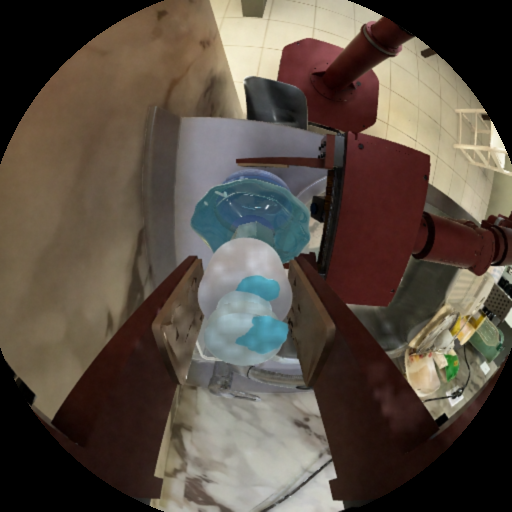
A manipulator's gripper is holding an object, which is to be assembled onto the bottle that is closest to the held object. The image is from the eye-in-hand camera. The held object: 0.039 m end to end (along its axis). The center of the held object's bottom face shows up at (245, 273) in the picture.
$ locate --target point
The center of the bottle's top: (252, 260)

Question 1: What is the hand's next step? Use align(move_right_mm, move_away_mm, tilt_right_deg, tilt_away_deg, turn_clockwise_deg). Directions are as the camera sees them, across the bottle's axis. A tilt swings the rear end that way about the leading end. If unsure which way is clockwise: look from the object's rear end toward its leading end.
align(2.4, -0.2, -2, 7, 0)
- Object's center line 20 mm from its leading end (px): (244, 301)
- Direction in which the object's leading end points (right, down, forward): [-0.03, -0.36, 0.93]
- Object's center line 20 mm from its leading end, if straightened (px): (242, 307)
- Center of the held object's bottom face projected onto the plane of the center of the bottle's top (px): (247, 260)
